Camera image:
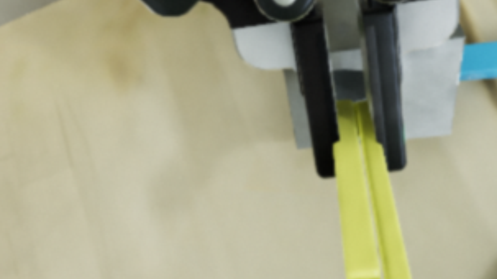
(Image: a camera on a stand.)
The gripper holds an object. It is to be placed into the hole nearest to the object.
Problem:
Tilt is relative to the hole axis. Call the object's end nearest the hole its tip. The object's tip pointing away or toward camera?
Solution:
away
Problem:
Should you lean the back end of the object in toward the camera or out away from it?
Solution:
away
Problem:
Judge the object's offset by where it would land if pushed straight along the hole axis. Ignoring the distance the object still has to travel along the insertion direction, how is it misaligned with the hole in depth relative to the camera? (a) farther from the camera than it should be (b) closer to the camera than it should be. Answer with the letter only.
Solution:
b
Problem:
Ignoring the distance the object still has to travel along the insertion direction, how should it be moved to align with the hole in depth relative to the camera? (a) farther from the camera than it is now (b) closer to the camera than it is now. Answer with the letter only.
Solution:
a
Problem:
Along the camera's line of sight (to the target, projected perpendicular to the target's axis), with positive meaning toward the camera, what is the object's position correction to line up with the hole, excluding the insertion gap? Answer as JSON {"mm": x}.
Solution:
{"mm": -7.0}
